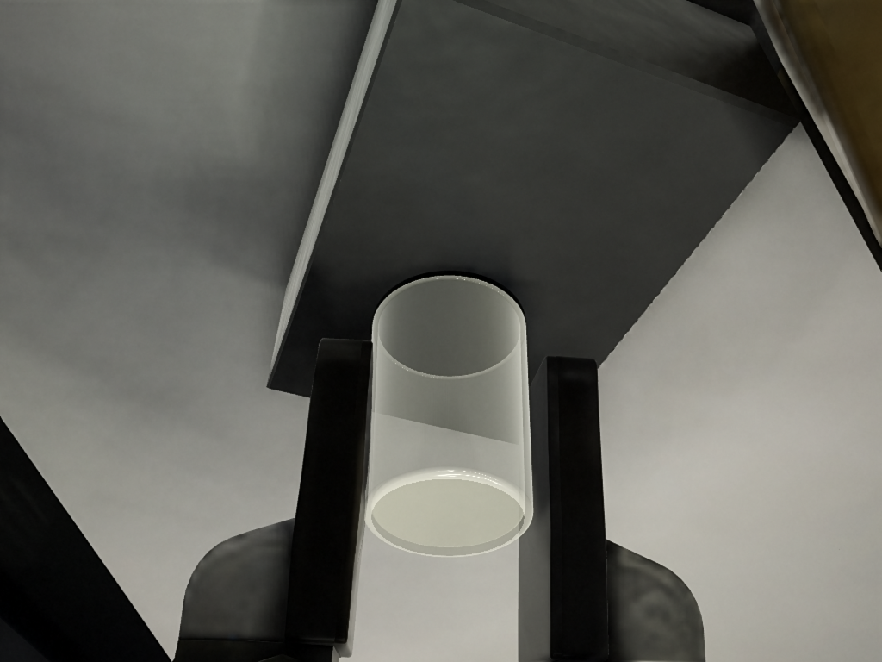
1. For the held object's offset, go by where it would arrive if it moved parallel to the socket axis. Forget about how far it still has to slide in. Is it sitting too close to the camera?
Yes

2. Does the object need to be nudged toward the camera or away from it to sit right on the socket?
Away from it

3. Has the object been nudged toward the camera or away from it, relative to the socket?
Toward it
